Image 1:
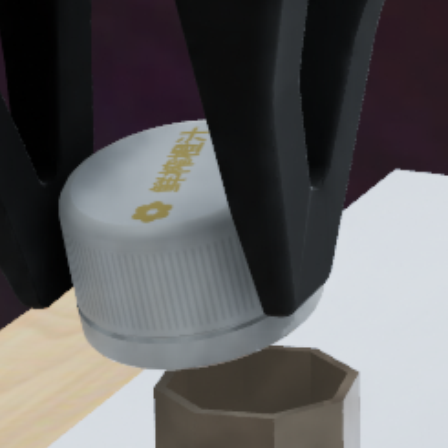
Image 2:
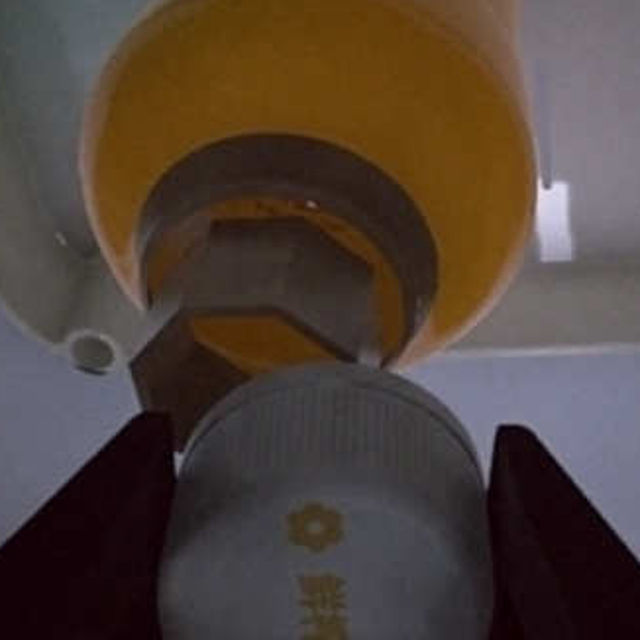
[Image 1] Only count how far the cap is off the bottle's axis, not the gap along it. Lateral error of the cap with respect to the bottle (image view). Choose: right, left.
Left
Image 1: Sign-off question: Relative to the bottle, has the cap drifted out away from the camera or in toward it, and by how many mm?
Out away from the camera, 9.2 mm
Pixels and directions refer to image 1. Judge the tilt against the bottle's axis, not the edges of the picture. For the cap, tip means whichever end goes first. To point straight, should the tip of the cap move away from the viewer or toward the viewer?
toward
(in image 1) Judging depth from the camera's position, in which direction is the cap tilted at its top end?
Toward the camera's position
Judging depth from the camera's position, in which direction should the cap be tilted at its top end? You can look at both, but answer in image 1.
Away from the camera's position
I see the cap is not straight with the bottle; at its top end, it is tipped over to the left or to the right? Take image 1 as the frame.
It is tipped to the left.
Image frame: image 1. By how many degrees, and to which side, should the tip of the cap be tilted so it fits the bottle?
9.6° to the left
